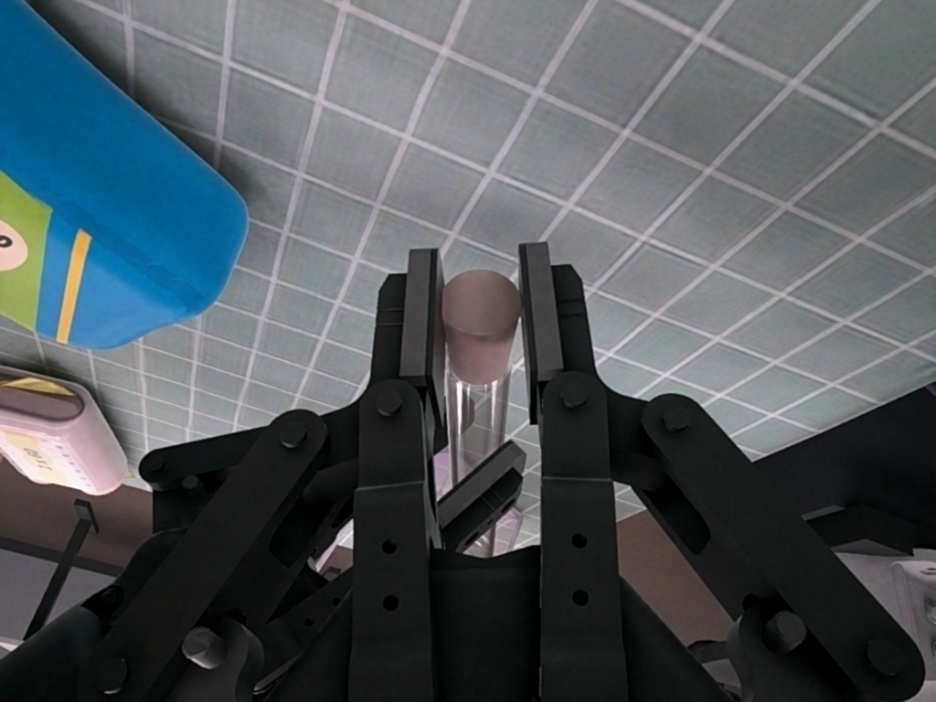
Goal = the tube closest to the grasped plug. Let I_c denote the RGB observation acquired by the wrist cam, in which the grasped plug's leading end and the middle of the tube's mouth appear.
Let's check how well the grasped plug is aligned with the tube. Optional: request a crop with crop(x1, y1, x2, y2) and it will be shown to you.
crop(420, 240, 600, 420)
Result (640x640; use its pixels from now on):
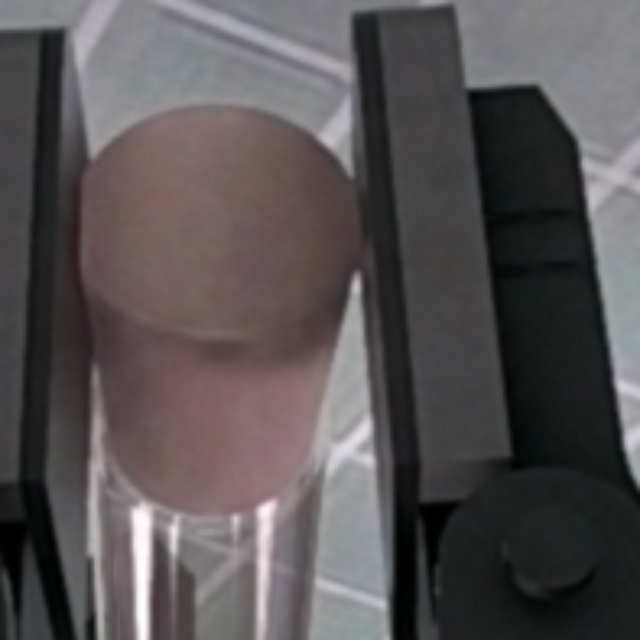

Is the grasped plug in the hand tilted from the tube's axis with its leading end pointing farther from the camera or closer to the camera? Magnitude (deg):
closer, 1 degree

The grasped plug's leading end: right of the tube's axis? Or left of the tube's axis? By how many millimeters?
0 mm

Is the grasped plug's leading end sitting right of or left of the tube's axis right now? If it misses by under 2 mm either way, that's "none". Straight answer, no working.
none

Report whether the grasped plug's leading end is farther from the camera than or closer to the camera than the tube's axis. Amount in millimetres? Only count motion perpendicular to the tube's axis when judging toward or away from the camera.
closer, 3 mm
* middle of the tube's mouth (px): [208, 417]
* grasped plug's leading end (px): [211, 432]
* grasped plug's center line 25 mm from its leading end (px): [216, 237]
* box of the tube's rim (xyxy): [99, 325, 317, 513]
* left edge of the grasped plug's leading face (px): [108, 430]
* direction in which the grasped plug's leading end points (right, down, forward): [0.00, 0.53, 0.85]
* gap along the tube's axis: 2 mm
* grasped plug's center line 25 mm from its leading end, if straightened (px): [215, 241]
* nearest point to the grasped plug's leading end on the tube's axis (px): [208, 400]
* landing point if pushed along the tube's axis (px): [210, 448]
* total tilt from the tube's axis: 1 degree
